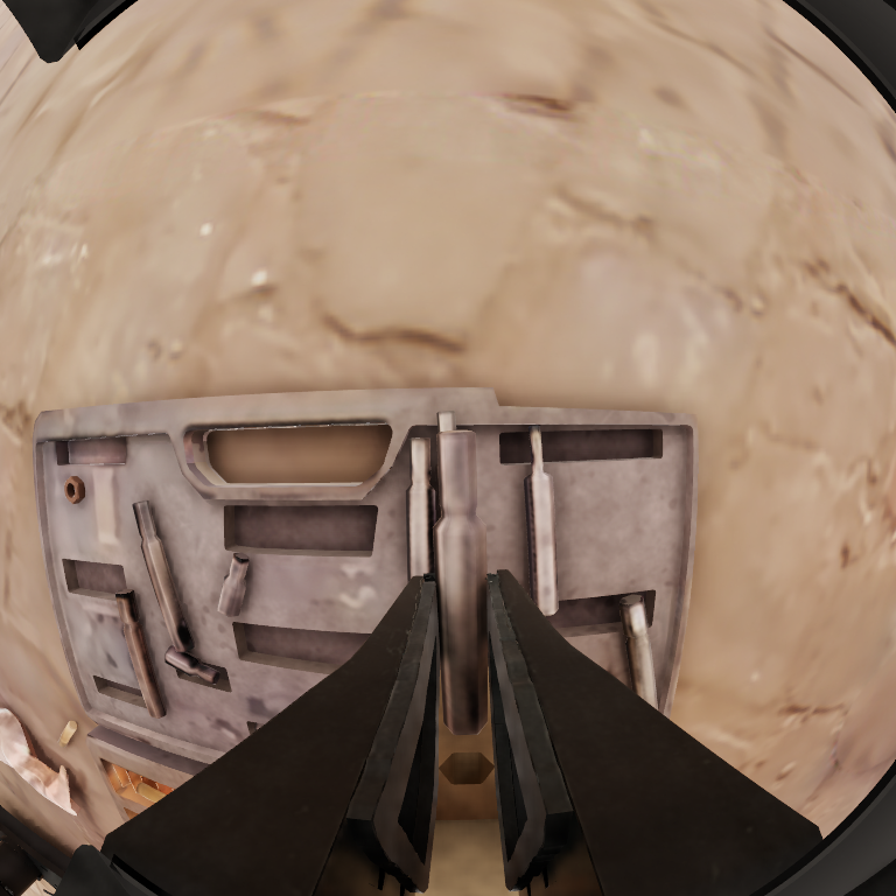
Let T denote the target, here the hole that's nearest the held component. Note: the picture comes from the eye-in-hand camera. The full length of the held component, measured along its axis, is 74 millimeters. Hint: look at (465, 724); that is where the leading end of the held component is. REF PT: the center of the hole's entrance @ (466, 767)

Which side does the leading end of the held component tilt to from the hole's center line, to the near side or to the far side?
Far side

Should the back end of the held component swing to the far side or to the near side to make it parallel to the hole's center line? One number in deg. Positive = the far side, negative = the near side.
4
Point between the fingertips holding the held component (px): (461, 594)
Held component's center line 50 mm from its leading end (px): (460, 545)
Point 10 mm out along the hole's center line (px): (466, 741)
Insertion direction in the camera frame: [0.04, 1.00, 0.03]
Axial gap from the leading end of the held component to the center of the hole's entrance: 16.3 mm
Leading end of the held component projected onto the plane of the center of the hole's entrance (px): (466, 768)
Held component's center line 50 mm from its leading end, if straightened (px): (460, 540)
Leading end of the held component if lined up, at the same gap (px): (465, 724)
